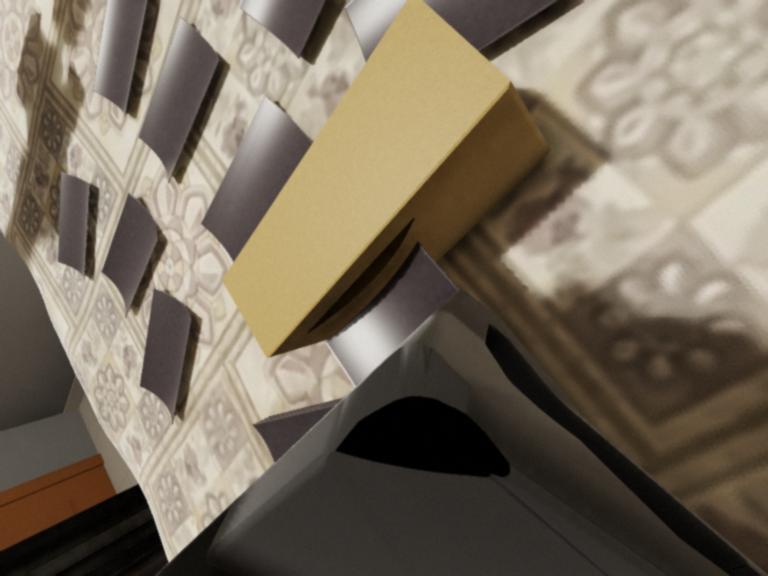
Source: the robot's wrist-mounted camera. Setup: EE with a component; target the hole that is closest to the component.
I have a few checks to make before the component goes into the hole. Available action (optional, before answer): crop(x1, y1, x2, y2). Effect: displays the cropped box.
crop(220, 200, 420, 400)
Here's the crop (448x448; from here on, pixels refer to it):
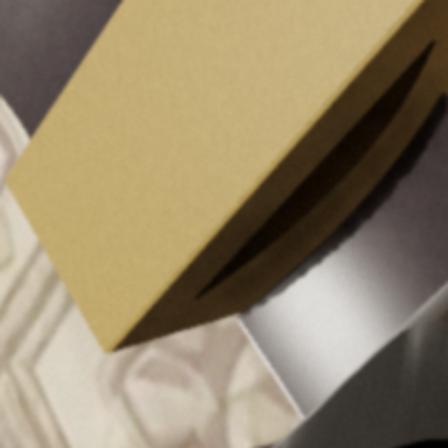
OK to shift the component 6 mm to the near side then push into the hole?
Yes. It's already straight, so go ahead.
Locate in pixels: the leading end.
(341, 214)
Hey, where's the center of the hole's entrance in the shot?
(321, 182)
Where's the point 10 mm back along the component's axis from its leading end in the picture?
(381, 269)
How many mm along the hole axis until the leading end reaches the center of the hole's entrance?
3 mm
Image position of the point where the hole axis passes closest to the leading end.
(335, 201)
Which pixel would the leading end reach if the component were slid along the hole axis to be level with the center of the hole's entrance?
(327, 196)
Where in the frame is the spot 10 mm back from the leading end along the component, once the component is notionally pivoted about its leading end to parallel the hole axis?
(381, 270)
